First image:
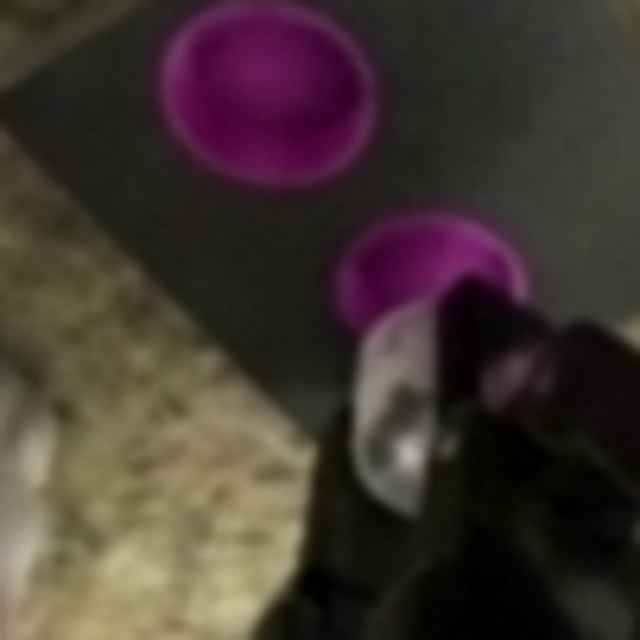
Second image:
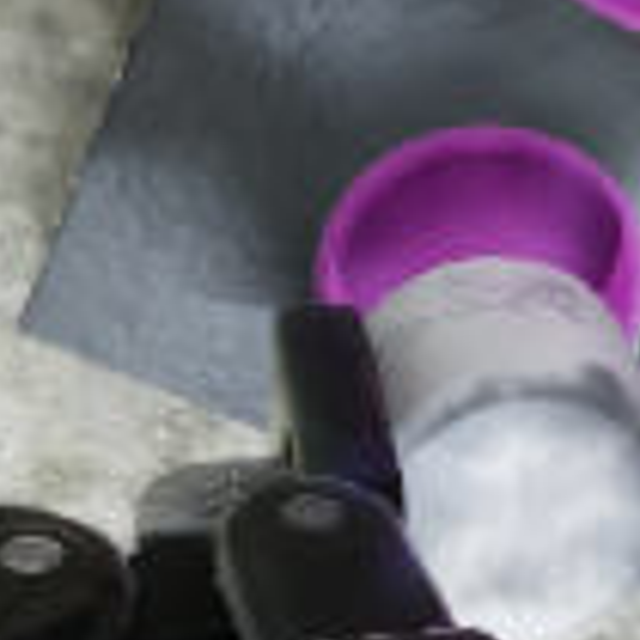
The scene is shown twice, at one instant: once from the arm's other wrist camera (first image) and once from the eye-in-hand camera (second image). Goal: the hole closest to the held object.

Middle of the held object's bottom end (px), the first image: (445, 368)
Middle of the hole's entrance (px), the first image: (429, 292)
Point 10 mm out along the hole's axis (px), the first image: (426, 330)
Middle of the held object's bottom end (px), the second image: (485, 401)
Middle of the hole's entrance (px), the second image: (483, 285)
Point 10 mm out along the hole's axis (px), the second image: (488, 328)
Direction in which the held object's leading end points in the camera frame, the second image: [0.02, -0.37, 0.93]
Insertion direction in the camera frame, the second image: [0.13, -0.38, 0.92]
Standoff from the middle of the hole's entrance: 16 mm
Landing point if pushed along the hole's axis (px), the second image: (477, 325)
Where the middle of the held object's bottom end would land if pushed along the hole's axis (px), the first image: (448, 304)
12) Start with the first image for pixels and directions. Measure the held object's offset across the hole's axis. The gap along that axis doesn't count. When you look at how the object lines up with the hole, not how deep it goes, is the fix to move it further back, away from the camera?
No
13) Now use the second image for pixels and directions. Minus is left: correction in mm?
1 mm
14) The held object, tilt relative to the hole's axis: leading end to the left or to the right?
Left
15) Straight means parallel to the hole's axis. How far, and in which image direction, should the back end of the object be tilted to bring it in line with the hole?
6° to the left
